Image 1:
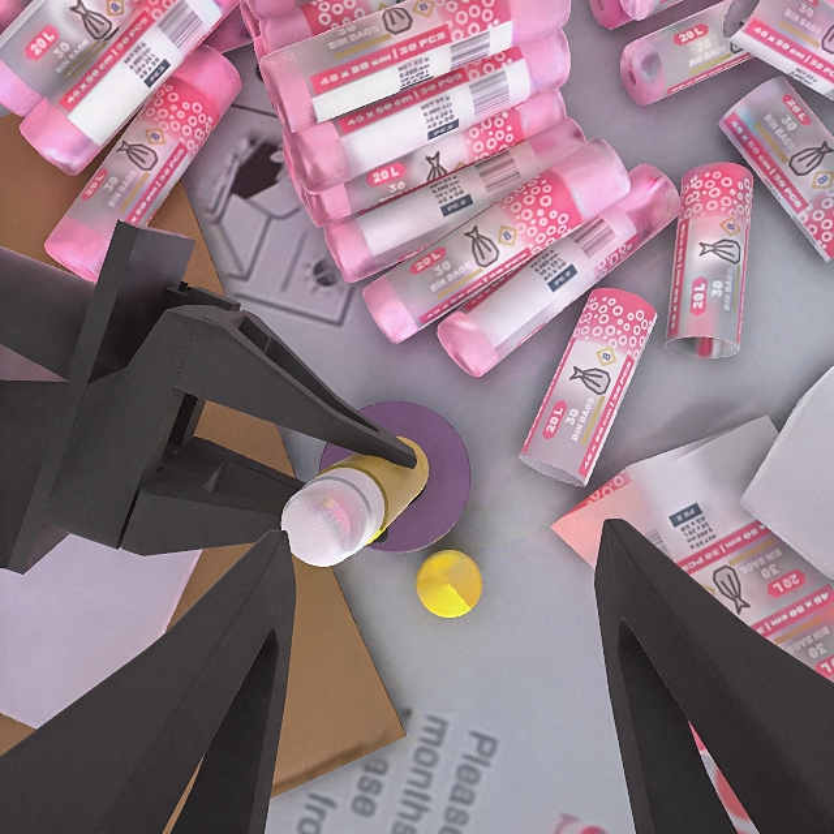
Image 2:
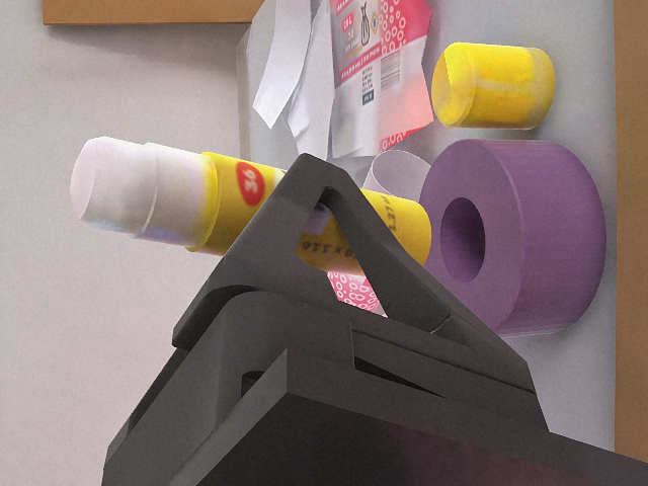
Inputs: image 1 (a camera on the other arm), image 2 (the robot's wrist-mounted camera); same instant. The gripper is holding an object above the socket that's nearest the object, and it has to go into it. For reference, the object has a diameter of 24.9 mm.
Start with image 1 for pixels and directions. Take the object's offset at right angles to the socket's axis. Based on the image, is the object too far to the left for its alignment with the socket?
No
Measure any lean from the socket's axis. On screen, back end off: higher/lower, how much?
Lower, 15.8°
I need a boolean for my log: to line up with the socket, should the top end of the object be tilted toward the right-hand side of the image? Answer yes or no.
yes
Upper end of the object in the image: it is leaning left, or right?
left
